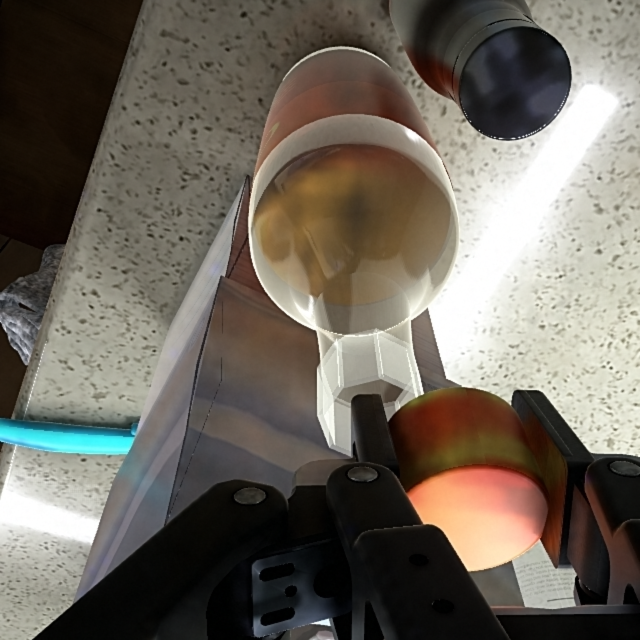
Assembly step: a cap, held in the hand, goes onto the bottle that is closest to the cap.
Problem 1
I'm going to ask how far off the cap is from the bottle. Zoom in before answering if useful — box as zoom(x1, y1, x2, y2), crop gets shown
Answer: zoom(250, 240, 640, 630)
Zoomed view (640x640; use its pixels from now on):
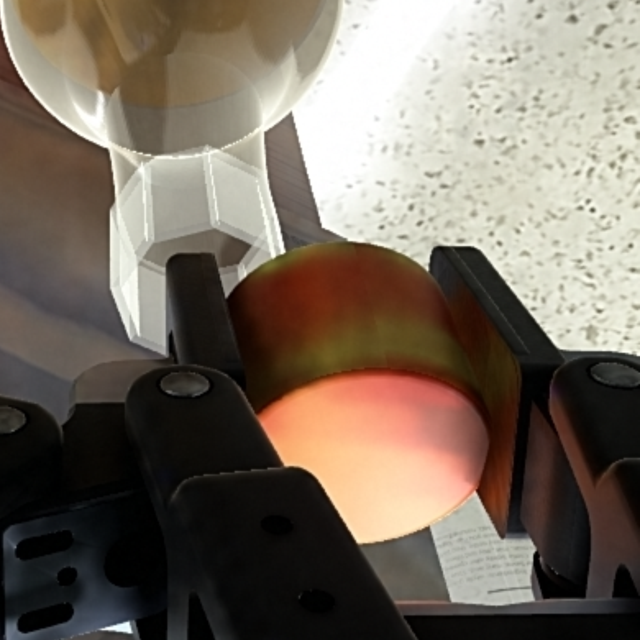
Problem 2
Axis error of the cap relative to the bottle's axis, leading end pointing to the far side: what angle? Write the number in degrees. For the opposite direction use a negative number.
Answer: -4
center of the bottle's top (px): x=203, y=295
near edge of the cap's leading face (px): x=317, y=239
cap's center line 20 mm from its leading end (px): x=356, y=446
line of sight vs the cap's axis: 45°
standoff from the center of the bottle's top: 0.86 cm
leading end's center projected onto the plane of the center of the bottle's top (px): x=319, y=286
